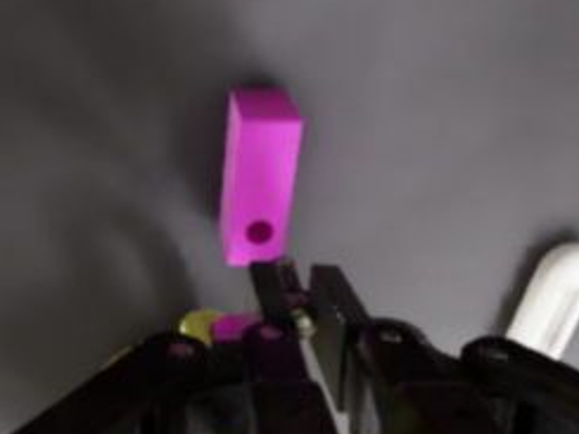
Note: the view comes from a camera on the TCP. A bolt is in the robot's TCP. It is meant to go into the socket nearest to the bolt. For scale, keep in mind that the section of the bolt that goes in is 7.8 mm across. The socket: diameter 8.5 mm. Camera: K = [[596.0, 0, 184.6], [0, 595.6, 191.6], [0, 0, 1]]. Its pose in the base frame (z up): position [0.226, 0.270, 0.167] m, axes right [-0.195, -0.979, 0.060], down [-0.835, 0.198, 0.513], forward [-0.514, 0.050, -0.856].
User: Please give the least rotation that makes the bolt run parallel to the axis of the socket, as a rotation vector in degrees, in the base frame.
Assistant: [1, 1, 0]
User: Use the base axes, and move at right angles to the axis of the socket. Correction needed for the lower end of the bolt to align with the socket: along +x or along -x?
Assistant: +x
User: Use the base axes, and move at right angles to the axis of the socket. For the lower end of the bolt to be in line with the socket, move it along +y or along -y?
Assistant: +y
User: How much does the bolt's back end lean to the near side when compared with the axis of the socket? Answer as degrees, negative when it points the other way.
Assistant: -1
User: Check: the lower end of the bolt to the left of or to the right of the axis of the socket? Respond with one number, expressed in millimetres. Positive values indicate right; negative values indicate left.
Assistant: +3.1
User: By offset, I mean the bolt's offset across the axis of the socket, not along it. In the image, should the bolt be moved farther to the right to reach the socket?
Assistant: No
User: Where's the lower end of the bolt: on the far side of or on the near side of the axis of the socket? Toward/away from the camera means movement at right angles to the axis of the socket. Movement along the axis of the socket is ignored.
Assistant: Far side
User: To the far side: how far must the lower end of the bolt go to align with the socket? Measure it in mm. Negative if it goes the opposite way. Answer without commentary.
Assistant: -9.1
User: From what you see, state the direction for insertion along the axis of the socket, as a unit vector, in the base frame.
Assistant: [0.00, 0.00, -1.00]
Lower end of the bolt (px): (281, 266)
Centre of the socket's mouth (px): (259, 232)
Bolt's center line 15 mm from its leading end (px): (290, 301)
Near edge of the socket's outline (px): (256, 221)
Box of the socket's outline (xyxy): [245, 220, 273, 244]
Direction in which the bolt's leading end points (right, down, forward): [-0.04, -0.53, 0.85]
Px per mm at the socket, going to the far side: 2.7
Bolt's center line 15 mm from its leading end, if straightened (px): (291, 300)
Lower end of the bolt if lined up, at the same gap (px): (263, 245)
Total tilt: 2°
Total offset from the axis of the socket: 9.6 mm
